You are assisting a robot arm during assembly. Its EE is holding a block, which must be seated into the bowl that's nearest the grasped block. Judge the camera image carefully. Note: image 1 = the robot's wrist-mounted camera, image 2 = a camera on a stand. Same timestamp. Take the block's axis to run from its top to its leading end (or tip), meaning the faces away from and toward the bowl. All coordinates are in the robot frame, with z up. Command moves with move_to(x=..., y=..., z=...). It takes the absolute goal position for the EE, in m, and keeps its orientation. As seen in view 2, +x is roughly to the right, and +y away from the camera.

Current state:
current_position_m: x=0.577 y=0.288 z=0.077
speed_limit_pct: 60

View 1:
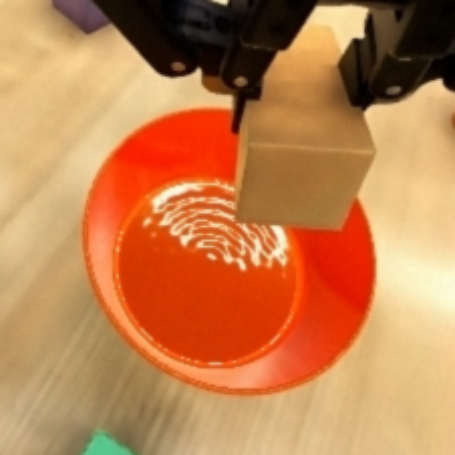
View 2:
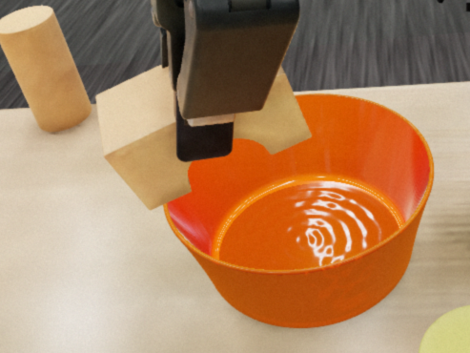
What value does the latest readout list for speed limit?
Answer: 60%
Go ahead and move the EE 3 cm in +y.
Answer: move_to(x=0.577, y=0.318, z=0.077)
